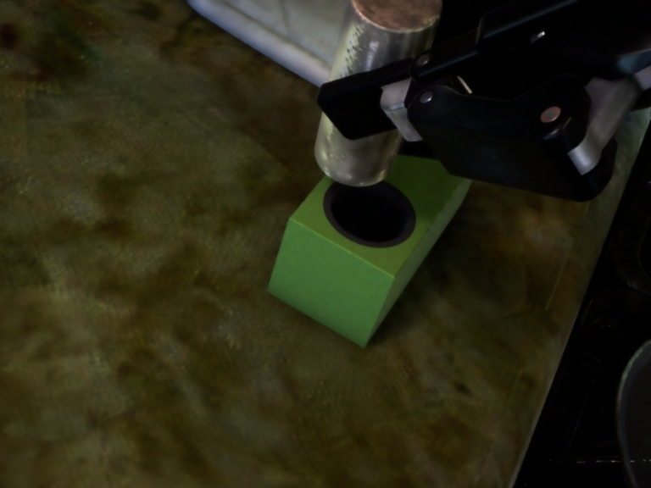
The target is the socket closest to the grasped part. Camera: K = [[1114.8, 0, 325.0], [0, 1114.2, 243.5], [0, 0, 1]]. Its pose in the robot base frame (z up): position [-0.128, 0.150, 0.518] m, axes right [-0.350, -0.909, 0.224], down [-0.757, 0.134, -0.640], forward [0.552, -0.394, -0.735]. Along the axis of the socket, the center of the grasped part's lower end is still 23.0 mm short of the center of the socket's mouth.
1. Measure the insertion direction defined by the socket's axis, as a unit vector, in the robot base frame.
[0.00, 0.00, -1.00]
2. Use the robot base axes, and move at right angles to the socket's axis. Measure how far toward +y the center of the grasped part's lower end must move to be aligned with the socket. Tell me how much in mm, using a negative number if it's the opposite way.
-9.4
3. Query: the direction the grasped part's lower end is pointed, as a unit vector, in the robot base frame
[0.08, -0.11, -0.99]
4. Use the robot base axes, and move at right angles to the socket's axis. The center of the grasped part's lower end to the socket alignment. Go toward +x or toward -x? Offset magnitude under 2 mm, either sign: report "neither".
-x
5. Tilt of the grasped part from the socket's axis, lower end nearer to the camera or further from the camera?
Further
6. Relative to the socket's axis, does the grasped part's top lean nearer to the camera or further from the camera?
Nearer
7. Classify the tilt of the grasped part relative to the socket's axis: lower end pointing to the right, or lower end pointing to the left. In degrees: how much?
Right, 3°
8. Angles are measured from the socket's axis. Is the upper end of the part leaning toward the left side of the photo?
Yes
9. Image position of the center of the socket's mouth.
[369, 210]
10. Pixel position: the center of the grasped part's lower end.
[354, 155]
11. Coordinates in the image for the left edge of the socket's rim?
[331, 196]
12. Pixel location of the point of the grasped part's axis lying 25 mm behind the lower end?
[365, 110]
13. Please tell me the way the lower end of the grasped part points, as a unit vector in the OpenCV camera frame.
[-0.15, 0.56, 0.82]
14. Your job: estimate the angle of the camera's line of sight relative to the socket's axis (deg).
45°
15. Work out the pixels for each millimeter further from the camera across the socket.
1.9
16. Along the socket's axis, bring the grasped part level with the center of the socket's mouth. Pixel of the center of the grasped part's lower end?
[339, 197]
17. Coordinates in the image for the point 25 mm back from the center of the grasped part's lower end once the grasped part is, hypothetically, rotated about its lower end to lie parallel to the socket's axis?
[371, 105]
